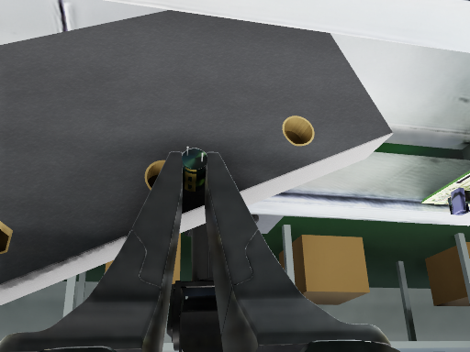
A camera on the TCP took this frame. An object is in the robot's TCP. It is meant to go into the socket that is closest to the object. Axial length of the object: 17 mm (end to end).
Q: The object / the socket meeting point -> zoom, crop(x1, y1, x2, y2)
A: crop(110, 100, 260, 250)
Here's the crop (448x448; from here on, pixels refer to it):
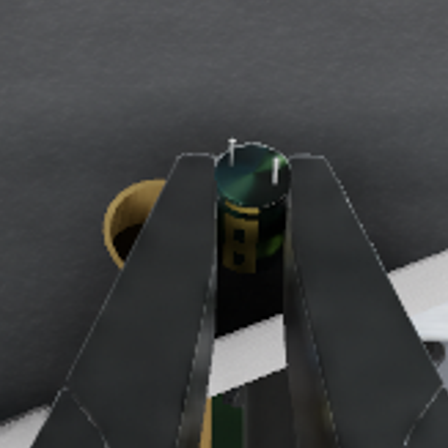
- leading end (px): (249, 244)
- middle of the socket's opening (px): (161, 232)
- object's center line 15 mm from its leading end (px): (253, 163)
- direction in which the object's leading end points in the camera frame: [-0.10, 0.57, 0.82]
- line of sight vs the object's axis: 34°
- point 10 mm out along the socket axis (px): (171, 195)
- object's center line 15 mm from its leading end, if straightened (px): (273, 187)
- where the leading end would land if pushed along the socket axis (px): (243, 259)

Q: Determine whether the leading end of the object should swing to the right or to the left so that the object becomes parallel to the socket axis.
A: left

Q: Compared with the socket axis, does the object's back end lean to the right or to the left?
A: left

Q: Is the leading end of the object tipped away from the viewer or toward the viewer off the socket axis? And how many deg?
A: toward, 8°
